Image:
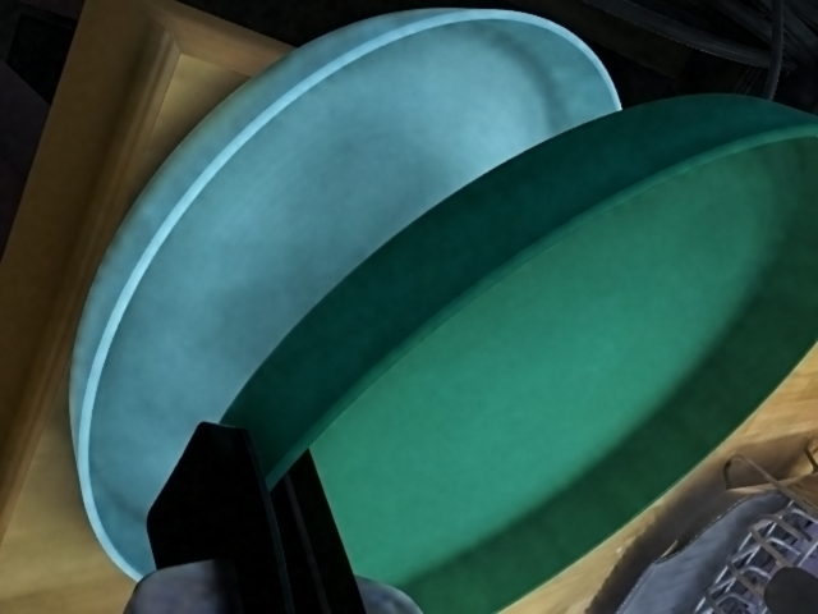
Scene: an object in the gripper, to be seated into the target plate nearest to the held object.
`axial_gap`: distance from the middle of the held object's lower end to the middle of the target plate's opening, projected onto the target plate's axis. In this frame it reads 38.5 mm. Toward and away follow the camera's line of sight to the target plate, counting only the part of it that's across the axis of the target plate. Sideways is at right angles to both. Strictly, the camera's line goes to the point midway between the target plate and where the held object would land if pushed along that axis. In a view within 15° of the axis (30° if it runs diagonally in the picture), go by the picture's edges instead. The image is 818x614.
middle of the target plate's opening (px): (407, 346)
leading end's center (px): (512, 394)
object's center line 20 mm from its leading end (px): (562, 457)
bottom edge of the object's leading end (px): (253, 605)
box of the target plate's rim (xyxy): [88, 18, 622, 598]
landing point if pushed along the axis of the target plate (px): (410, 311)
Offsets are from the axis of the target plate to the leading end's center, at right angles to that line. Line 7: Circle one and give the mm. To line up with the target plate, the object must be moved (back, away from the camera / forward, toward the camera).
Back, away from the camera, 9.9 mm
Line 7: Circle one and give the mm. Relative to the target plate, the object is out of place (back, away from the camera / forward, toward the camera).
Forward, toward the camera, 9.9 mm
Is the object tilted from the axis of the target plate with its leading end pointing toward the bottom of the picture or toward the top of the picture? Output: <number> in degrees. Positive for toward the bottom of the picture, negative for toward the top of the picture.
-12
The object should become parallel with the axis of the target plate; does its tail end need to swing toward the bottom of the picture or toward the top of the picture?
up
